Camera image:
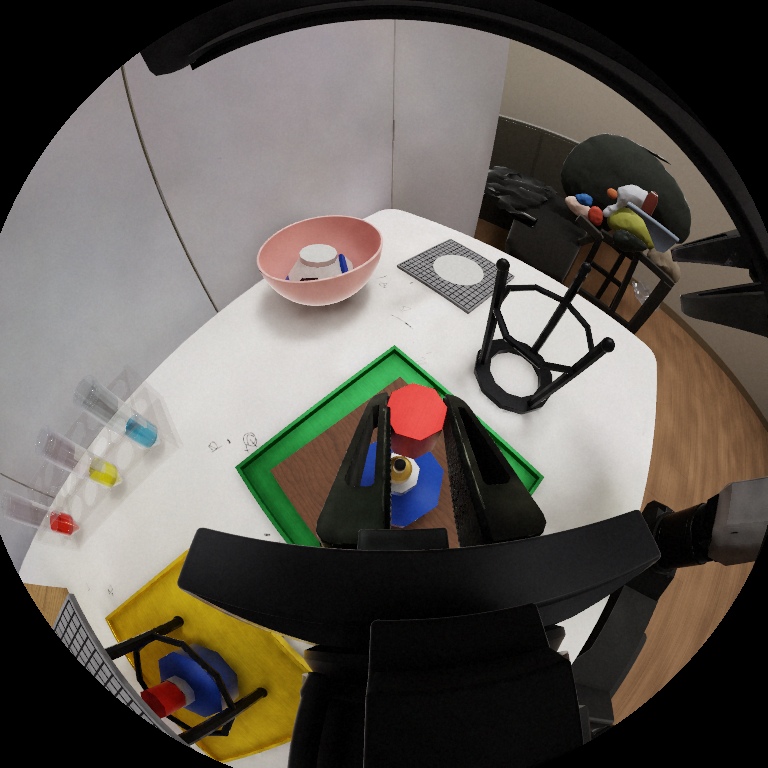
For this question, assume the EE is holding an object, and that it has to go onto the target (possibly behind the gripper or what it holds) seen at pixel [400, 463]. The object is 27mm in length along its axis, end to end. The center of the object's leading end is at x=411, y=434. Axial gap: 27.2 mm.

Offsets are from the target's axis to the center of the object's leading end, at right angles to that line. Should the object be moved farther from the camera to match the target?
No
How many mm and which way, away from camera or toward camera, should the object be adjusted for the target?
8.5 mm toward the camera.
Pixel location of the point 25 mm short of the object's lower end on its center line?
x=415, y=412
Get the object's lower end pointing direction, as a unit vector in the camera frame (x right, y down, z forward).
[0.01, 0.51, 0.86]
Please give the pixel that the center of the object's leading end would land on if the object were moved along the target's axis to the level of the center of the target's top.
x=406, y=450
